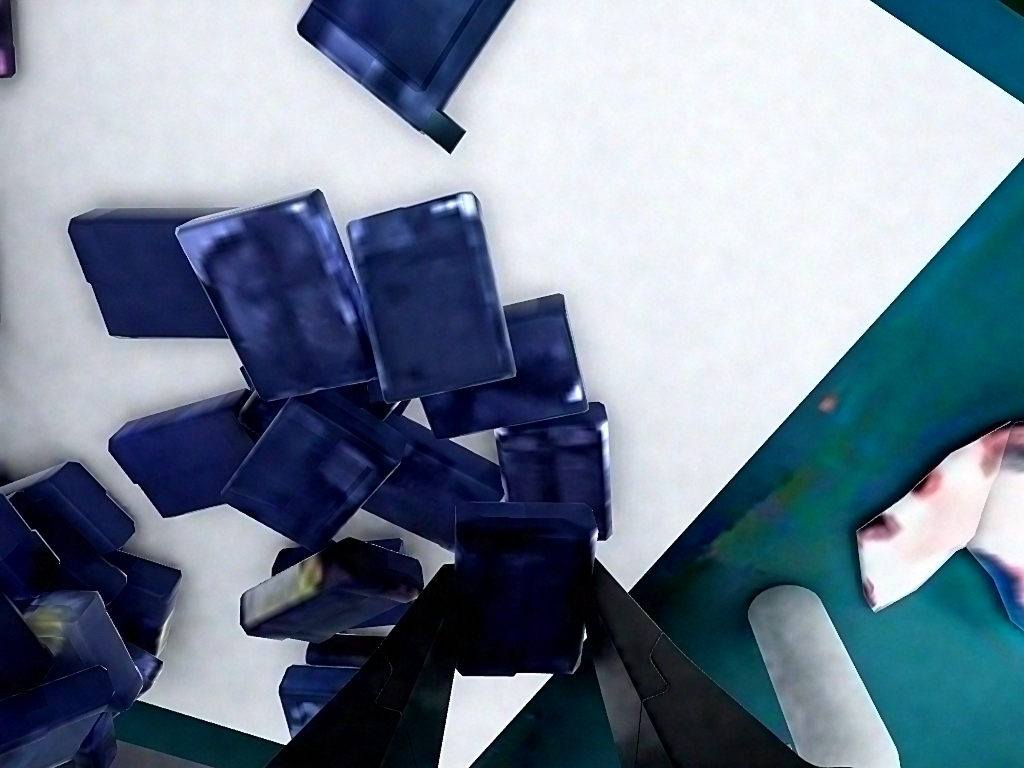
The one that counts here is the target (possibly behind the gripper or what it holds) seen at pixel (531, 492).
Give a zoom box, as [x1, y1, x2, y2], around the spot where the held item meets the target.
[300, 340, 670, 710]
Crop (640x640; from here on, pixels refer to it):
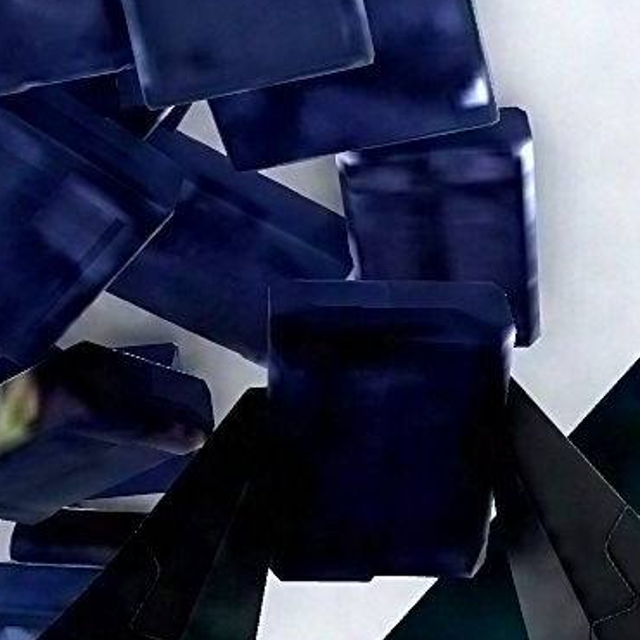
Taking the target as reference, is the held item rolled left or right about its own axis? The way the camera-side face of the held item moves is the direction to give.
Right
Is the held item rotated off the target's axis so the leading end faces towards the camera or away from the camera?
Away
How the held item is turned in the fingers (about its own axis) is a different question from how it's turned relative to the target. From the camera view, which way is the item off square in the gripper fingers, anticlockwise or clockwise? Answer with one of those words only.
clockwise
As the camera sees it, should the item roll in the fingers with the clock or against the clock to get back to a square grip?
against the clock
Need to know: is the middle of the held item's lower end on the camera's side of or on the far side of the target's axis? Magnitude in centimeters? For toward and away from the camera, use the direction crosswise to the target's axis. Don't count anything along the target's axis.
Far side, 0.19 cm
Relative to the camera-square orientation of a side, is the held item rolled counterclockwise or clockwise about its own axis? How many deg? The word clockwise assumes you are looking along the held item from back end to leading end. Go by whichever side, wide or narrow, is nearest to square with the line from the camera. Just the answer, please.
Clockwise, 7°
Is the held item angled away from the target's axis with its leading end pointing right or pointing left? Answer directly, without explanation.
Left
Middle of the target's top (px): [400, 264]
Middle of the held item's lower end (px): [376, 401]
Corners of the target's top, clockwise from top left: [342, 161], [432, 154], [452, 356], [373, 360]
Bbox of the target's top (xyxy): [342, 154, 452, 360]
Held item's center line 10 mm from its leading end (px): [380, 450]
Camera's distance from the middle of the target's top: 18.4 cm
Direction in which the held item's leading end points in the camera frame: [-0.05, -0.41, 0.91]
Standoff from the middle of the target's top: 3.02 cm
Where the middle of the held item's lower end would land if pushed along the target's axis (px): [382, 272]
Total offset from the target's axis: 0.38 cm
